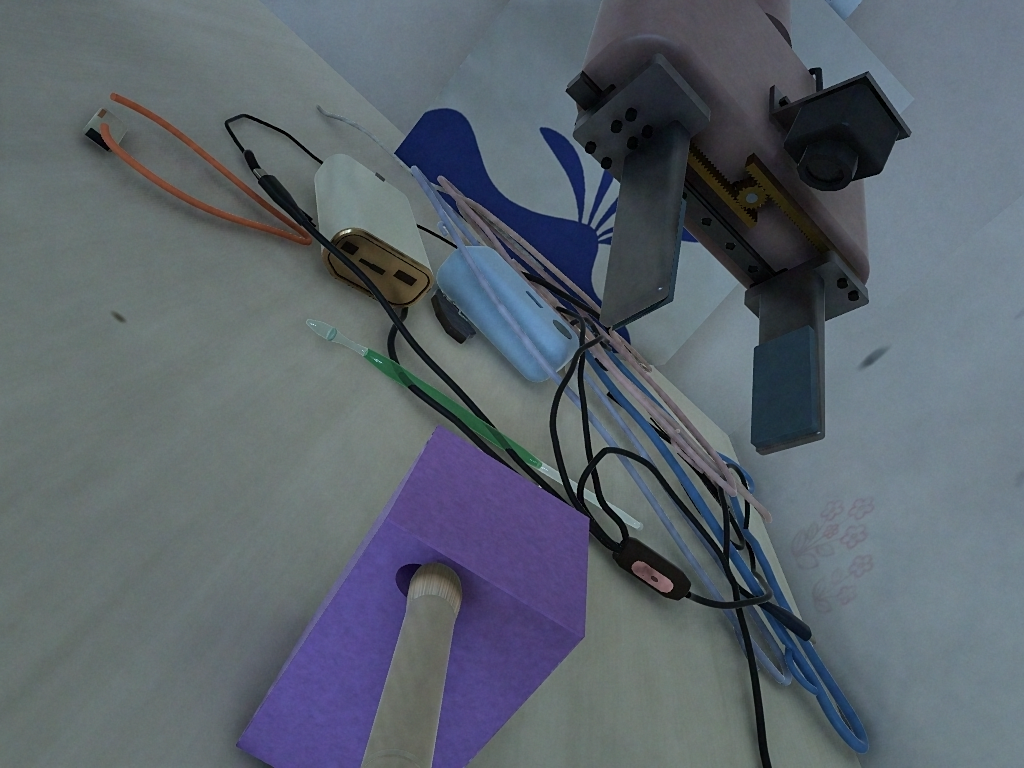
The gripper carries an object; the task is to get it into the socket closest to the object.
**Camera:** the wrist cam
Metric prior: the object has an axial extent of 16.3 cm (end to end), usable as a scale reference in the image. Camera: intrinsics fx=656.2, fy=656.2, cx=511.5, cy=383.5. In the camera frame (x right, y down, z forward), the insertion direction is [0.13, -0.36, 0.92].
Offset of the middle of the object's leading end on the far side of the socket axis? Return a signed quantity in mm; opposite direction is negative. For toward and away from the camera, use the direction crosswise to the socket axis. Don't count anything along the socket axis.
-4.3

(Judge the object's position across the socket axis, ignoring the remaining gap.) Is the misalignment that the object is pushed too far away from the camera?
No

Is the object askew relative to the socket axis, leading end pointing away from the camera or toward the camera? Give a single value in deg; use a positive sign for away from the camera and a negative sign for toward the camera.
9

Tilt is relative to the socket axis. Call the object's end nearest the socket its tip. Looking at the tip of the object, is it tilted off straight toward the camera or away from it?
Away

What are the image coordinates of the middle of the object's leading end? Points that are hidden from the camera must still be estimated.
(439, 576)

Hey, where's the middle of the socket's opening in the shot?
(421, 585)

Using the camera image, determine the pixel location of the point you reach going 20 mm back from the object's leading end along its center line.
(424, 641)

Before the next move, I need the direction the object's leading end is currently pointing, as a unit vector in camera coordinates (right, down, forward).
[0.01, -0.25, 0.97]

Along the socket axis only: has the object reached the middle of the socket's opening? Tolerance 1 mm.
yes

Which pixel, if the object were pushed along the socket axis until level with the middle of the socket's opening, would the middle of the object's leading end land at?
(440, 573)

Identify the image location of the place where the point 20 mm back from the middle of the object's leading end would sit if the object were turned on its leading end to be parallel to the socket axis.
(411, 653)
